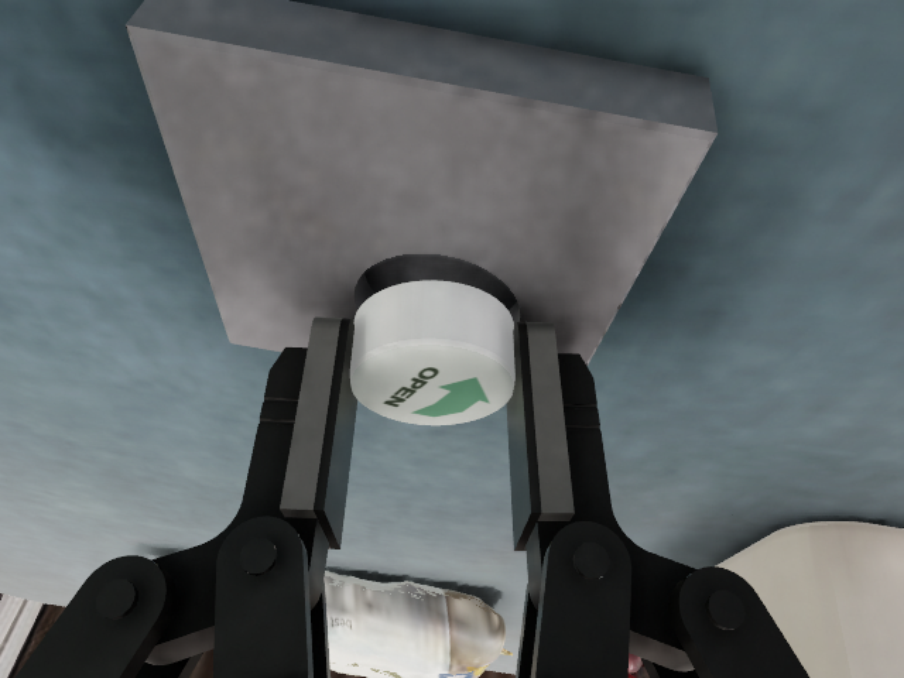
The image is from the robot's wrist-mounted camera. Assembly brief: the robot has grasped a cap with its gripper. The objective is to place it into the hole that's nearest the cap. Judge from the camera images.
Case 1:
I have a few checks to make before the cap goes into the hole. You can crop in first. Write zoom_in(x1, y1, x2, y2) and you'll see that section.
zoom_in(280, 120, 590, 430)
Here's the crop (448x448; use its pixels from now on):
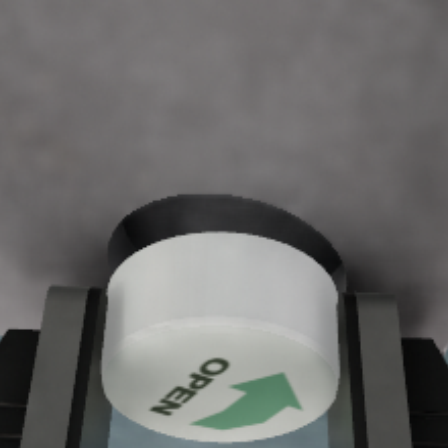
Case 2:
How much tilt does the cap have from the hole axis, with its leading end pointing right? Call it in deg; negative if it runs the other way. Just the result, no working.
-7
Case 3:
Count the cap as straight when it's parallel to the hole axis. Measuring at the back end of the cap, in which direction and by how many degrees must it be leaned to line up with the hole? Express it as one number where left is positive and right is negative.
+7°
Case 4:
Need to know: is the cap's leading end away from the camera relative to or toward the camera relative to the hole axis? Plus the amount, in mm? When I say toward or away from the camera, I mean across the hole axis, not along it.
away, 4 mm
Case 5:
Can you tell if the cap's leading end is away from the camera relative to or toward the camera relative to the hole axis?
away
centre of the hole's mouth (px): (226, 276)
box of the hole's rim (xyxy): [107, 193, 346, 342]
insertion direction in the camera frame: [0.13, -0.82, 0.56]
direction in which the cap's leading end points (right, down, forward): [0.01, -0.83, 0.55]
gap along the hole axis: 2 mm
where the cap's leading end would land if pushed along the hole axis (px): (224, 292)
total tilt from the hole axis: 7°
